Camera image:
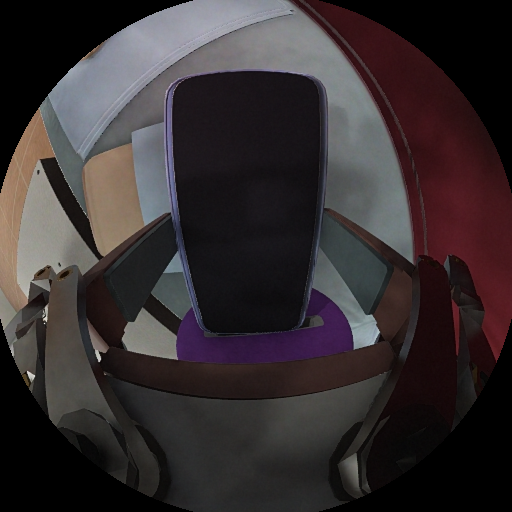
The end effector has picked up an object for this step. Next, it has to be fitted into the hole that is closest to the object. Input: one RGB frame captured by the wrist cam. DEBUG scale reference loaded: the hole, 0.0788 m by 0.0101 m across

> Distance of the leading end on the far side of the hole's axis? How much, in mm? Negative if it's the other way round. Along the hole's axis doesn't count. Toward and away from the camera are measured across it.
-3
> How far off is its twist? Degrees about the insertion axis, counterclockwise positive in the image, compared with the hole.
-3
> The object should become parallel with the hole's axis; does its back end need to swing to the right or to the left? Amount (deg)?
left, 1°
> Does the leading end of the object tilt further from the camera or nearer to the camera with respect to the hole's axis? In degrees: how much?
0°
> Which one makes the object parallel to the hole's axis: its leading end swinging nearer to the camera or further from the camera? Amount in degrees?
0°
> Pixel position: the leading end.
(251, 330)
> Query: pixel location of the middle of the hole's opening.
(265, 327)
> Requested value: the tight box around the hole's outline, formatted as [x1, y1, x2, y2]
[214, 317, 313, 335]
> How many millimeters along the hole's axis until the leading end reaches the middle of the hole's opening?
0 mm
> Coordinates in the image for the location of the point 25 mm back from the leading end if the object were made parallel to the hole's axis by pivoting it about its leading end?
(250, 307)
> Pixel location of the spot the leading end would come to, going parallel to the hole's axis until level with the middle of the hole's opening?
(251, 330)
